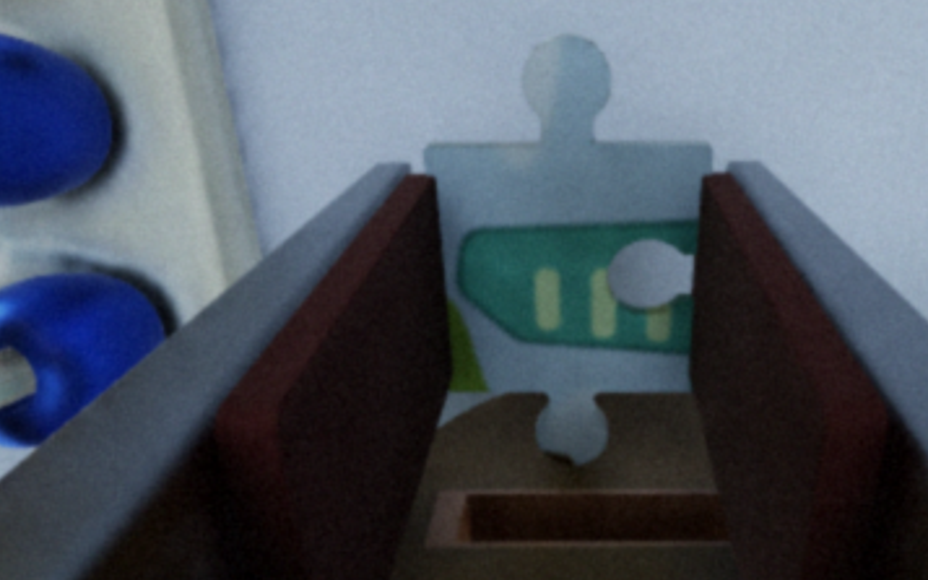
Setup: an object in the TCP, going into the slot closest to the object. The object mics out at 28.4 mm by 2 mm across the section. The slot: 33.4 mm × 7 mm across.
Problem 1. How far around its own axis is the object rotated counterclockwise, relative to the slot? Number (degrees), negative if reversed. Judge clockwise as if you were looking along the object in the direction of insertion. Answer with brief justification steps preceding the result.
Across its leading end, its midline runs from (545, 460) to (599, 460)
Matched to the slot, that would run from (545, 460) to (599, 460)
So it's rolled about 0°
So: 0

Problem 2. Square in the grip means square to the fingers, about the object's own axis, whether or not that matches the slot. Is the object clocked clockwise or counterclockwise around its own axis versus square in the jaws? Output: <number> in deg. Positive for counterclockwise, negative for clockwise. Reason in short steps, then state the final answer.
Across its leading end, its midline runs from (545, 460) to (599, 460)
Square in the fingers, that would run from (545, 460) to (599, 460)
So it's rolled about 0°
So: 0

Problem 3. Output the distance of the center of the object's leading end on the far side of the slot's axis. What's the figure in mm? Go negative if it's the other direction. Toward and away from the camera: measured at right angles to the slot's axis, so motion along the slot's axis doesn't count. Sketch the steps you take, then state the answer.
Leading end at (572, 460), slot at (612, 516)
Gap along the axis ≈ 0.6 mm
Pushed straight in, it lands at (572, 463)
Its miss has a component of 53.4 px farther from the camera
Scale that way ≈ 6.24 px/mm
Offset = 53.4 / 6.24 = 8.6 mm
So: +8.6

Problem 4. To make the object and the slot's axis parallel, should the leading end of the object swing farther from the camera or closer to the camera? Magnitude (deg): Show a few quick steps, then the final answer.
If it were straight, the object would be seen about 49° from end-on
It's seen about 51° from end-on
Its rear end leans 51 - 49 = 2° farther from the camera, so its leading end points closer to the camera
So: farther, 2 degrees

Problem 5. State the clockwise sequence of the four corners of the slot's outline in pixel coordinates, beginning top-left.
(465, 494), (757, 493), (772, 541), (455, 542)

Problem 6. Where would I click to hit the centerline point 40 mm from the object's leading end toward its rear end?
(567, 130)

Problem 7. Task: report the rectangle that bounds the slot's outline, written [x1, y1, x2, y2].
[455, 493, 772, 542]

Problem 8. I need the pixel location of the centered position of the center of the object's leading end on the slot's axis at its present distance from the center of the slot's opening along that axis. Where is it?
(612, 513)

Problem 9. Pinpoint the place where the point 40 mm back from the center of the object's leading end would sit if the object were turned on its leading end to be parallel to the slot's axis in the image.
(563, 134)

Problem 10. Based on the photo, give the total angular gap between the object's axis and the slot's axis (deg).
2 degrees
